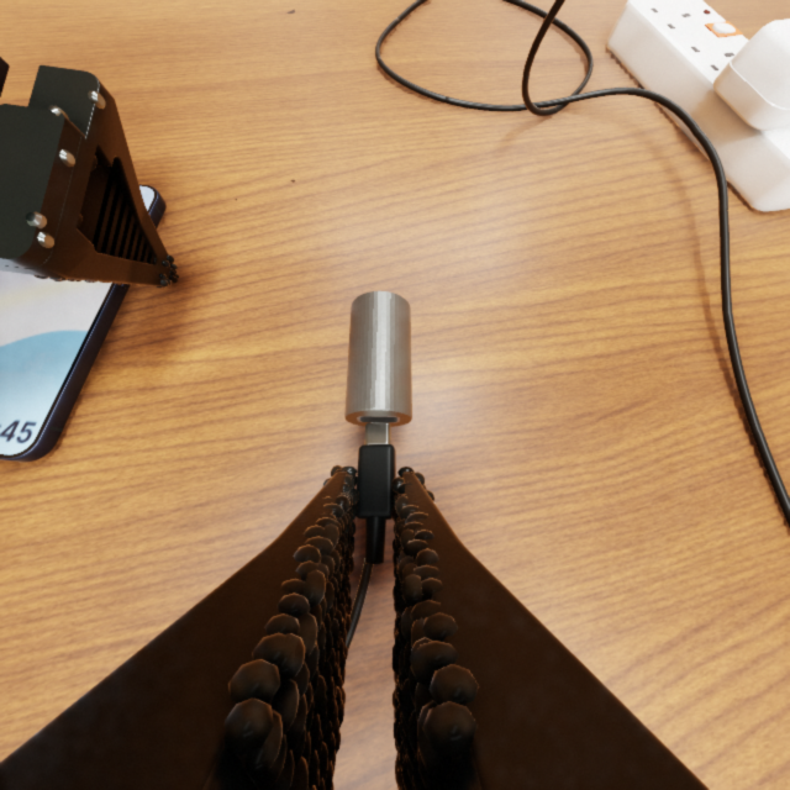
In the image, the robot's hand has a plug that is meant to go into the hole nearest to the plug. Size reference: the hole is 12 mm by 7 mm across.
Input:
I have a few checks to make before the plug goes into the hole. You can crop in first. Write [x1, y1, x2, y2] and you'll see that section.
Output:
[280, 370, 490, 580]
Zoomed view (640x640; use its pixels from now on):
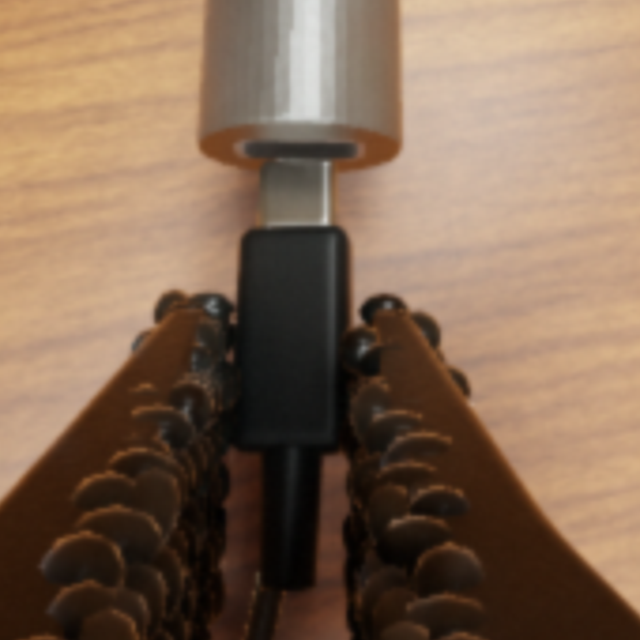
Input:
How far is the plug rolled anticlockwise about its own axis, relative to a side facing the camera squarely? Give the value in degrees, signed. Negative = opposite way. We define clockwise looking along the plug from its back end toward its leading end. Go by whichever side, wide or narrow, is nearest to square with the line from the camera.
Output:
11
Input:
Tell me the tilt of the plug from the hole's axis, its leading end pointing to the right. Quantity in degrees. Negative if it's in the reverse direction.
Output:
0
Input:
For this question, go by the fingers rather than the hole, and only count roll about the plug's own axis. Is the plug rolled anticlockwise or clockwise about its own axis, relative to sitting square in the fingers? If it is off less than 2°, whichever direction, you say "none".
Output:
anticlockwise
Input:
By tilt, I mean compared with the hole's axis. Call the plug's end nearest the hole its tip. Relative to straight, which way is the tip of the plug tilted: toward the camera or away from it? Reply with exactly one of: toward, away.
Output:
away
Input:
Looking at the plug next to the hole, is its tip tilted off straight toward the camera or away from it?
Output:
Its tip is tilted off away from the camera.
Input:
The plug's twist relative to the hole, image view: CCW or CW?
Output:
CCW
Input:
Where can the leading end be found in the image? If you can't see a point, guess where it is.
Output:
(298, 160)
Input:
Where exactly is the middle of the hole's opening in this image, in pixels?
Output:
(300, 150)
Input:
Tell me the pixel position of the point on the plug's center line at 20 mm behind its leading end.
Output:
(293, 355)
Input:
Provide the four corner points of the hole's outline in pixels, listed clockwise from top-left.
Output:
(239, 140), (358, 141), (356, 159), (244, 158)
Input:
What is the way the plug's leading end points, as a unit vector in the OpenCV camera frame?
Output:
[0.00, -0.91, 0.41]
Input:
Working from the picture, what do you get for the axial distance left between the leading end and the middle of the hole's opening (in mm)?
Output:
0.6
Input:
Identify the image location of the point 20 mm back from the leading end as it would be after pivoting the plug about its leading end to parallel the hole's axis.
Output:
(294, 357)
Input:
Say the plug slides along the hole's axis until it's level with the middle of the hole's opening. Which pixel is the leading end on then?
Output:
(298, 154)
